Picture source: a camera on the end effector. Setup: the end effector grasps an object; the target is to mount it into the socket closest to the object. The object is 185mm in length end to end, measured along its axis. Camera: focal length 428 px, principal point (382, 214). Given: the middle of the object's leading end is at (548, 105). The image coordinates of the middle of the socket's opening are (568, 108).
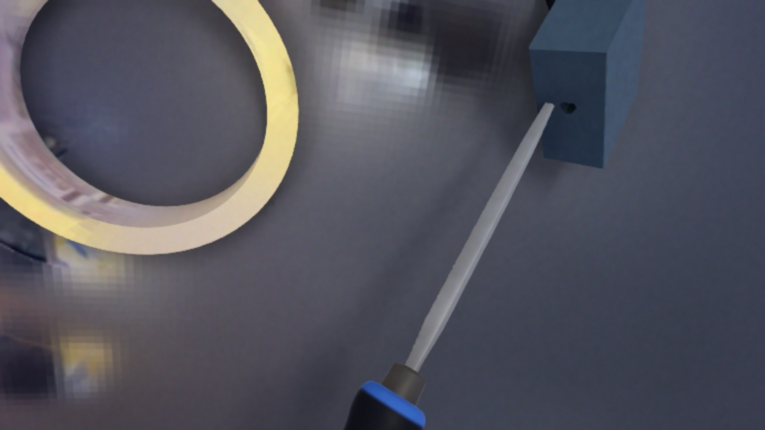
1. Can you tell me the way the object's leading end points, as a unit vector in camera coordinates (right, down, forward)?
[0.50, -0.80, 0.32]
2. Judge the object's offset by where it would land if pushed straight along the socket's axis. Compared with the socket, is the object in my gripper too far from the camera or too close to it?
It's too close to the camera.
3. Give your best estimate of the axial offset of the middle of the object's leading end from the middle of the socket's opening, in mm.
5 mm
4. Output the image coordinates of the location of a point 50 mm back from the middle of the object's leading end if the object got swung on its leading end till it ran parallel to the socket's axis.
(482, 231)
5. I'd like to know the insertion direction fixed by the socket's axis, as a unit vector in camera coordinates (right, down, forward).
[0.50, -0.80, 0.32]
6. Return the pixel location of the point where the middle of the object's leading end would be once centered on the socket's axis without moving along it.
(562, 119)
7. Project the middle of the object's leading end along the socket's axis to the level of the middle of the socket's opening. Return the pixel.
(554, 95)
